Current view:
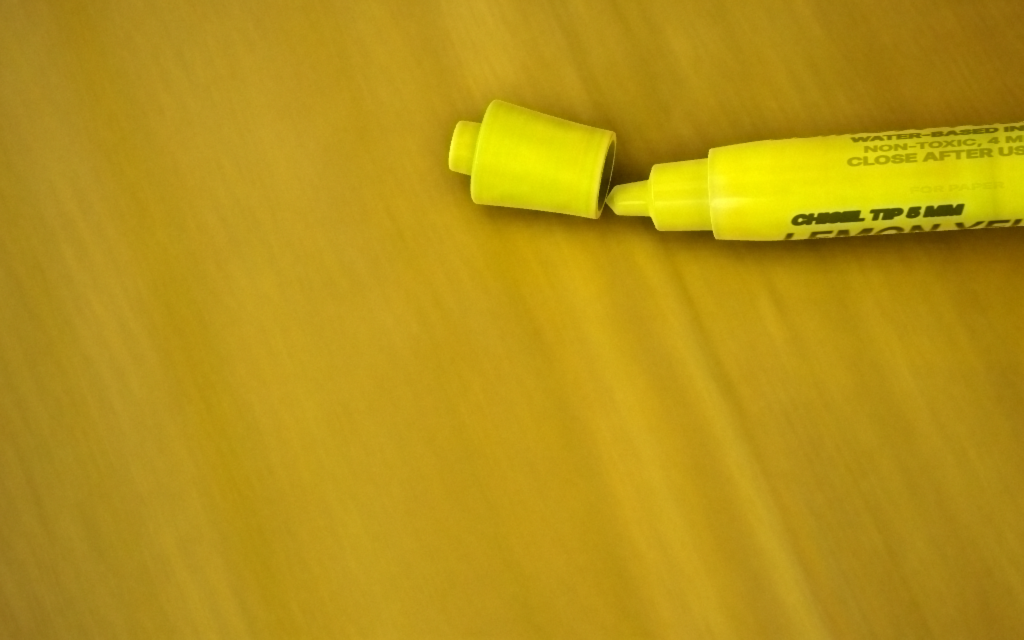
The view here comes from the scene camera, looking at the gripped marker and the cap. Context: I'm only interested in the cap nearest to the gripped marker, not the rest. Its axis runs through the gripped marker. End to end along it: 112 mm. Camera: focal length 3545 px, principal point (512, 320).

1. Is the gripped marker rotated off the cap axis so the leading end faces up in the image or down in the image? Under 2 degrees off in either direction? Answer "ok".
Down

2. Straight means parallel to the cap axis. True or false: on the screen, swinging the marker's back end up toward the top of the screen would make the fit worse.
True

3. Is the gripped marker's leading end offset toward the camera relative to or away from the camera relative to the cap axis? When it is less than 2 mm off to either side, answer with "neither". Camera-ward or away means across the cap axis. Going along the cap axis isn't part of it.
neither

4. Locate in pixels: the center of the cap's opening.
(606, 175)

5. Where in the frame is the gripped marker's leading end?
(604, 201)

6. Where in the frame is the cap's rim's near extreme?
(601, 174)

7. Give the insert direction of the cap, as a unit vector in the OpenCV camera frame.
[-0.97, -0.20, 0.14]

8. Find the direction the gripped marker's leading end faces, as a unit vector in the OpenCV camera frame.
[-0.99, 0.06, 0.16]

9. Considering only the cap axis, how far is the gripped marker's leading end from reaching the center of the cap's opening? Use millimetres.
0.7 mm

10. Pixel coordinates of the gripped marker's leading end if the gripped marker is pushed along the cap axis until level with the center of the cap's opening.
(601, 200)
